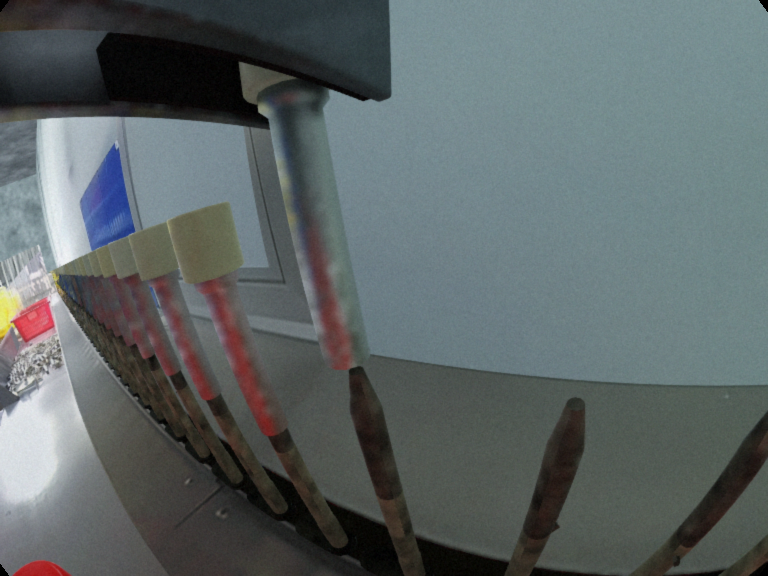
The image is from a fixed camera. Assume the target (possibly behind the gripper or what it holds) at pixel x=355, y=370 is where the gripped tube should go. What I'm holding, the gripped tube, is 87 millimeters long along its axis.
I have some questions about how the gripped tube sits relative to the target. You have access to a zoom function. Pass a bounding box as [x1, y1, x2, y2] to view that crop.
[260, 250, 420, 410]
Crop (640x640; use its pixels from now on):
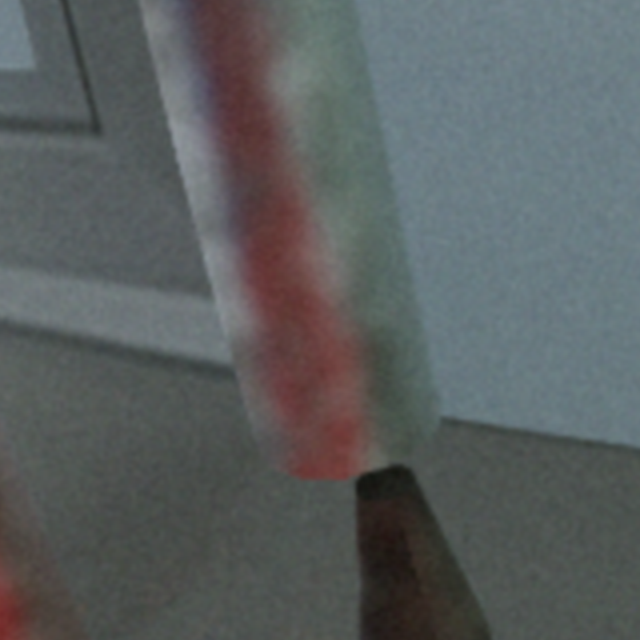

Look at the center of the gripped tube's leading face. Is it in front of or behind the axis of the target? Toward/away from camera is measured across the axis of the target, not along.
behind
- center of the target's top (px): [383, 482]
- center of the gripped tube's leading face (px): [349, 426]
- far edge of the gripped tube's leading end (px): [339, 383]
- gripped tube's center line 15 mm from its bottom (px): [297, 214]
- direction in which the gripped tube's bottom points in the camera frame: [0.16, 0.93, 0.33]
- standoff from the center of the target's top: 1.7 mm
